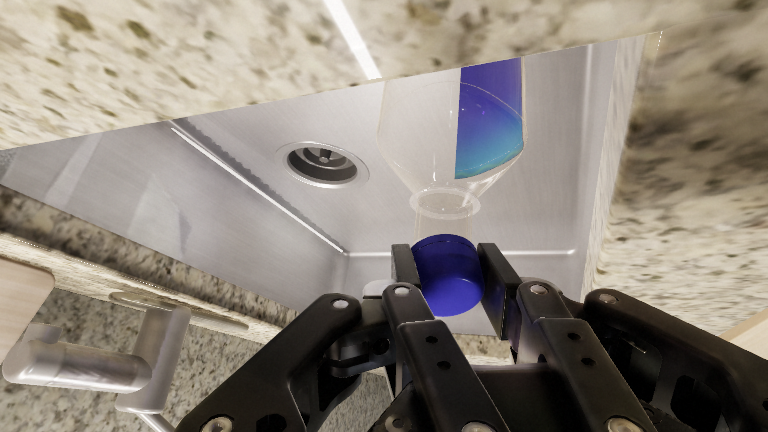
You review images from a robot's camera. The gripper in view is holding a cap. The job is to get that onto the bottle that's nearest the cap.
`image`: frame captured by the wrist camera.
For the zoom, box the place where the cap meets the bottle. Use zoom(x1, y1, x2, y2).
zoom(390, 210, 510, 330)
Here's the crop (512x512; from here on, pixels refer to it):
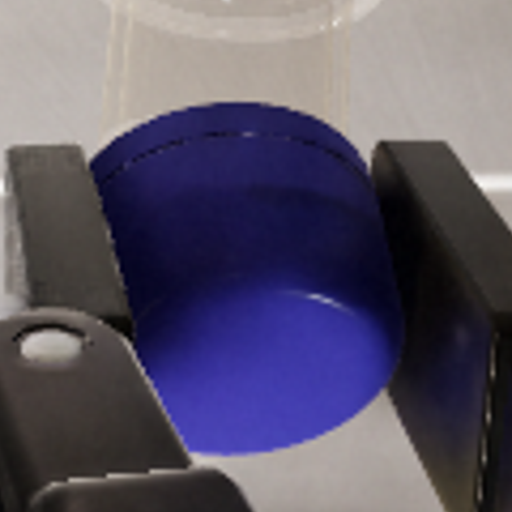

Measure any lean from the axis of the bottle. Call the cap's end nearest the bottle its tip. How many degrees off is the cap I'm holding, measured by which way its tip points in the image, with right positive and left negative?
-10.9°

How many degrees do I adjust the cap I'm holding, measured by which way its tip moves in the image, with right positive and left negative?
10.9°

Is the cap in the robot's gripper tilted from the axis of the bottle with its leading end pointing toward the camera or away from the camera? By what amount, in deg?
23.4° away

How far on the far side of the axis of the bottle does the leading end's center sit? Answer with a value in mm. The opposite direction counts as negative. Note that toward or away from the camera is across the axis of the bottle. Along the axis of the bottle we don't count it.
-7.1

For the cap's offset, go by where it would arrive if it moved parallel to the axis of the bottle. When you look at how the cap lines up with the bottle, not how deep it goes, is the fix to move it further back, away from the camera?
Yes
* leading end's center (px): [217, 210]
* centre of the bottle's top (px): [220, 159]
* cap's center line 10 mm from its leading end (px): [232, 290]
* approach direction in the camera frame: [0.12, -0.91, 0.40]
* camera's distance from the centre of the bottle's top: 18.3 cm
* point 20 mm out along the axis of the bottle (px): [207, 351]
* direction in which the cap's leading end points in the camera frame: [-0.04, -0.67, 0.74]
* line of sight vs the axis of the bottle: 69.7°
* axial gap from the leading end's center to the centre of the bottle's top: 7.8 mm
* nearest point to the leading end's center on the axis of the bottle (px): [215, 232]
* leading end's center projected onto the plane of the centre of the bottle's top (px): [222, 134]
